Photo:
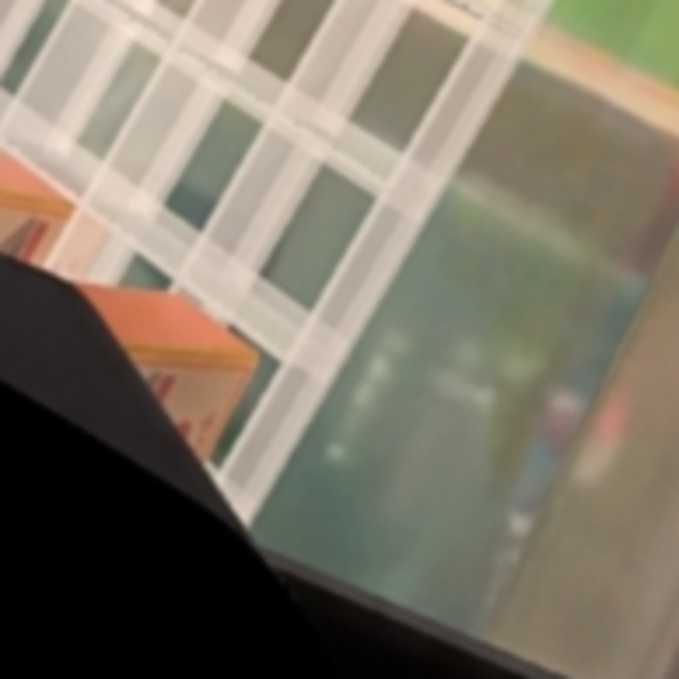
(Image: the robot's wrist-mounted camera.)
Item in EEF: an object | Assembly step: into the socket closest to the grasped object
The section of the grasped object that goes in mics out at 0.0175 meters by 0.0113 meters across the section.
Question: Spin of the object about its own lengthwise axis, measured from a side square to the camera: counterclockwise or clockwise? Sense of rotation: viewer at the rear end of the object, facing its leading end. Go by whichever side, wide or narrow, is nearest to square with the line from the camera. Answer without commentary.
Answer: clockwise

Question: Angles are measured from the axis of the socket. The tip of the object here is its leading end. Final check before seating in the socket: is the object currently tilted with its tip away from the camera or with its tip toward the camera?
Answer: It is tilted with its tip 6° toward the camera.

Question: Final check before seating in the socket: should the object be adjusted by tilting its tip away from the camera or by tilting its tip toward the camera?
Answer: It should be adjusted by tilting its tip 6° away from the camera.

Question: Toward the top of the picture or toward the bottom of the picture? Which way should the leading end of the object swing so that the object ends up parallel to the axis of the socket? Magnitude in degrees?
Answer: up, 1 deg
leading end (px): x=181, y=400
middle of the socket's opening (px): x=182, y=402
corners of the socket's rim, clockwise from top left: x=179, y=284, x=281, y=362, x=186, y=527, x=89, y=441
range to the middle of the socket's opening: 15.6 cm
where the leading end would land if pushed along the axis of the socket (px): x=185, y=400
